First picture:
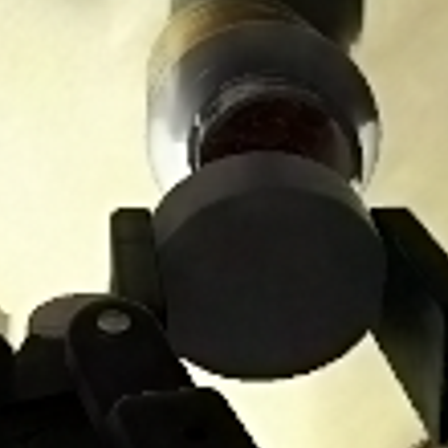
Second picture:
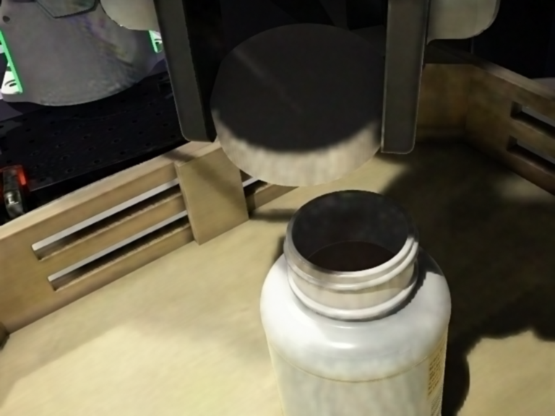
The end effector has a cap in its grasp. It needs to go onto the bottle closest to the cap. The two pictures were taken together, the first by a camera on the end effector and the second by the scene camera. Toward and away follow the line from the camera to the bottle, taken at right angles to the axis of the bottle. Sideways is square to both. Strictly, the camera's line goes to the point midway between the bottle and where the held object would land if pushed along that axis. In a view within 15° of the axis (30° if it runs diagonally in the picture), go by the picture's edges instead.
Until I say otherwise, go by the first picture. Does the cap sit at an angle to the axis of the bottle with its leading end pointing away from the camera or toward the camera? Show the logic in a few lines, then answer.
If it were straight, the cap would be seen about 22° from end-on
It's seen about 38° from end-on
Its rear end leans 38 - 22 = 16° away from the camera, so its leading end points toward the camera
So: toward

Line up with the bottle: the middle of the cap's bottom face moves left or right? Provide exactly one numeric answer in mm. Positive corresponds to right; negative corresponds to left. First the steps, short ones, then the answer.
Leading end at [256, 250], bottle at [277, 170]
Gap along the axis ≈ 38.3 mm
Pushed straight on, it lands at [235, 183]
Its miss has a component of 44.4 px left
Scale that way ≈ 4.67 px/mm
Offset = 44.4 / 4.67 = 9.5 mm
So: 9.5
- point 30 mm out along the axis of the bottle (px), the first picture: [301, 217]
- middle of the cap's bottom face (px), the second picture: [302, 116]
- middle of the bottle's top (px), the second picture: [349, 229]
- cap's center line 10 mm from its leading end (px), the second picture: [298, 86]
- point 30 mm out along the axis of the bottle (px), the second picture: [343, 138]
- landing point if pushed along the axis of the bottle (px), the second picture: [315, 235]
